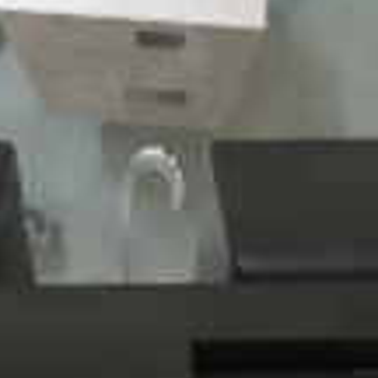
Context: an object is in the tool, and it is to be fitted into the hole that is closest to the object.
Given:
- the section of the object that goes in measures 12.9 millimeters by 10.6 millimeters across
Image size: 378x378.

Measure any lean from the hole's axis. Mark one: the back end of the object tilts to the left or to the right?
right

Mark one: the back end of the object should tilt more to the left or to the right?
left

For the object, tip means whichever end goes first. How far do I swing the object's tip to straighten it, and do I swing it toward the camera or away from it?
10°, toward the camera

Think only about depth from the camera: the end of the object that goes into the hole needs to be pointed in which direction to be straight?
Toward the camera

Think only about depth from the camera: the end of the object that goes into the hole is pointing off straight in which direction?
Away from the camera
